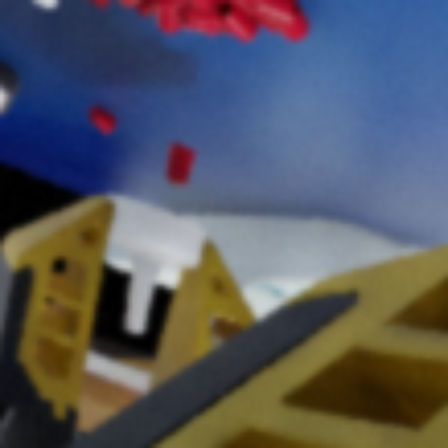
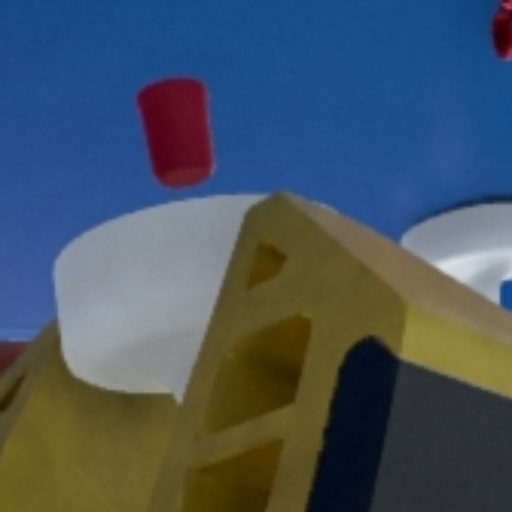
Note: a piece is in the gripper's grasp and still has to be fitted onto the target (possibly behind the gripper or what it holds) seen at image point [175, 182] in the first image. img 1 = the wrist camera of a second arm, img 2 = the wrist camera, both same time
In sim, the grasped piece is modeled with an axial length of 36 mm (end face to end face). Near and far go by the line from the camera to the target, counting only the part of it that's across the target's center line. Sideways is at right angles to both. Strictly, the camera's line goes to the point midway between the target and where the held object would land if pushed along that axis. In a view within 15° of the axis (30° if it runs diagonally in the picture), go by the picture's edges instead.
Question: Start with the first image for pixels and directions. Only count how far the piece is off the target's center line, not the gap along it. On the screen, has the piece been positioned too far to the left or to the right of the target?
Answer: It has been positioned too far to the left.
